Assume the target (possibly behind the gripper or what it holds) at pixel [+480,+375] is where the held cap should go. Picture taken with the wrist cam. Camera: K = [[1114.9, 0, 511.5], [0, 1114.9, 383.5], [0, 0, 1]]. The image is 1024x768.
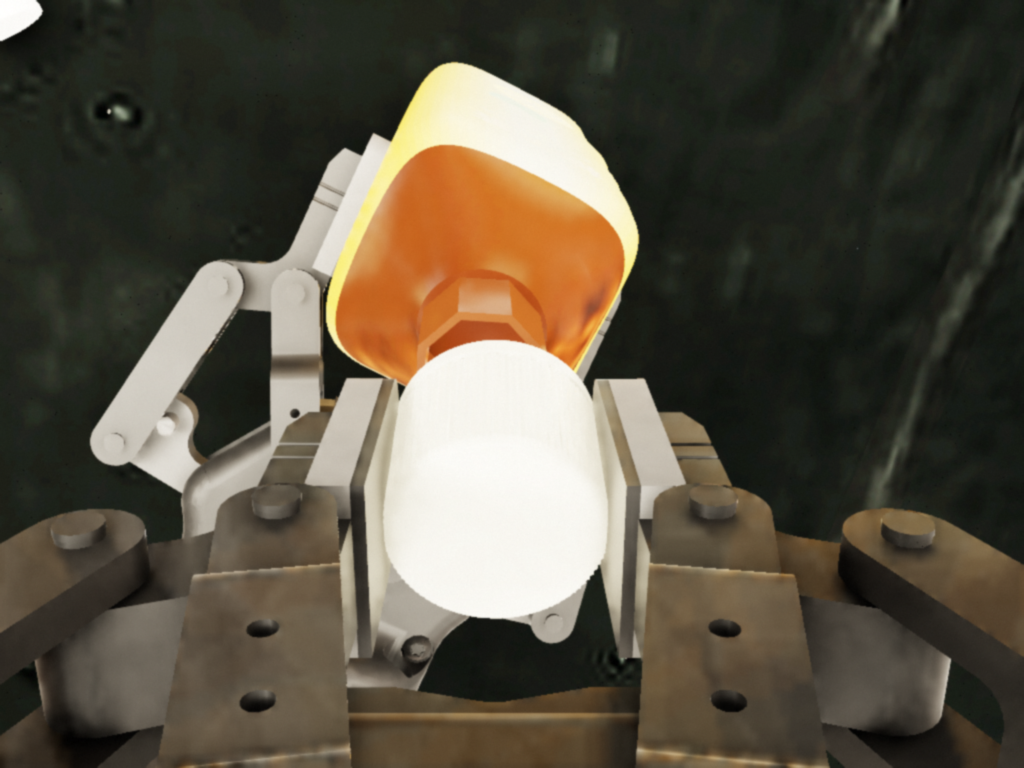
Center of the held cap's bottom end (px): (495, 428)
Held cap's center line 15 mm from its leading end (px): (496, 488)
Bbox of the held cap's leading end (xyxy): [395, 339, 595, 508]
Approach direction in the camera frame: [-0.02, -0.36, 0.93]
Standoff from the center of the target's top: 28.3 mm
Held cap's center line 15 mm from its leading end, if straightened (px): (497, 472)
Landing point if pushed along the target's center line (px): (494, 362)
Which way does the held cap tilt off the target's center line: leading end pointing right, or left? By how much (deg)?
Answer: Right, 0.5°
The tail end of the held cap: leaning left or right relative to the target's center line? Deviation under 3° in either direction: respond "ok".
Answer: ok
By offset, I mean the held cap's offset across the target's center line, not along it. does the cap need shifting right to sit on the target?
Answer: no
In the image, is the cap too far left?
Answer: No
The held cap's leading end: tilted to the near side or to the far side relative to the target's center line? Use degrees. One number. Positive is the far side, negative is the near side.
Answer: -9.1
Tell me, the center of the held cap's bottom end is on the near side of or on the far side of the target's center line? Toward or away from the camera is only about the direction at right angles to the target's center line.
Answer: Near side
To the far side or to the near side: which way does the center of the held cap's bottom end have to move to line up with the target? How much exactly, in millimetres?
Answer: Far side, 2.3 mm
